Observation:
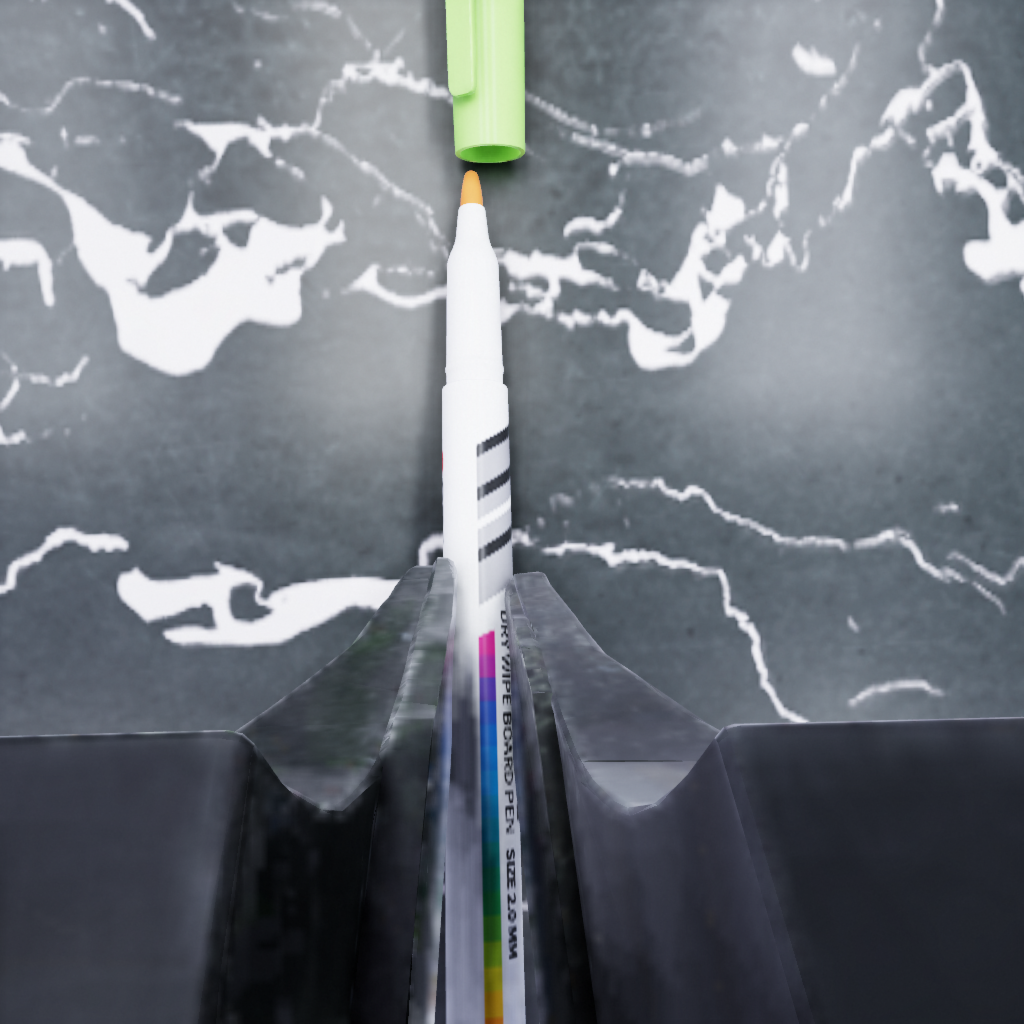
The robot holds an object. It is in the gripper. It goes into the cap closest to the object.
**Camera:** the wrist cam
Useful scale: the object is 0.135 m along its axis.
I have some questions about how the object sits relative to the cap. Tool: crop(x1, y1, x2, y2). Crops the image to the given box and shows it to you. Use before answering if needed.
crop(310, 100, 570, 360)
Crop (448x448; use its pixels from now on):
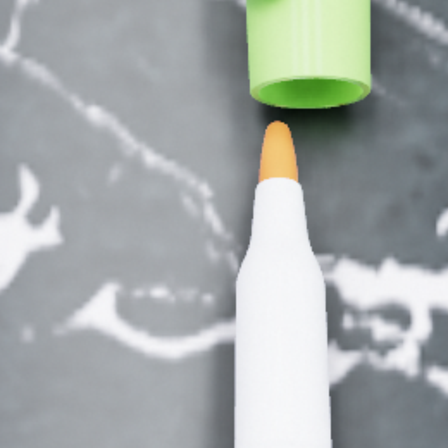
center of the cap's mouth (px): [310, 93]
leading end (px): [277, 123]
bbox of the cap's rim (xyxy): [259, 78, 362, 107]
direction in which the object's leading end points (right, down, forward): [-0.02, -0.98, 0.20]
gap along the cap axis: 2 mm
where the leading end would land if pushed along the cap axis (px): [277, 103]

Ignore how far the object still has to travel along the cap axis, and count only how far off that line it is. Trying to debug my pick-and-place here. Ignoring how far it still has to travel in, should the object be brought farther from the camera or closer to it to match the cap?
Closer

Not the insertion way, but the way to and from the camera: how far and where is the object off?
3 mm too far from the camera

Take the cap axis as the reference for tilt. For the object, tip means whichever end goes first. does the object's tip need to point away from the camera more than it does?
no
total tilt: 16°
